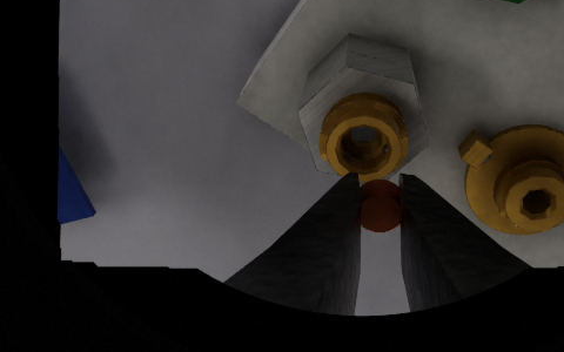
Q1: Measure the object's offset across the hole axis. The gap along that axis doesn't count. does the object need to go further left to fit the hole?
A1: yes
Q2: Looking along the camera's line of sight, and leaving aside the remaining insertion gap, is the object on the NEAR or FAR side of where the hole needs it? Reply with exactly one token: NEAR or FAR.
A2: FAR
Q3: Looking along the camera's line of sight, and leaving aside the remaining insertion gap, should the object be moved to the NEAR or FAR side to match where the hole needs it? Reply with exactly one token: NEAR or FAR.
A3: NEAR
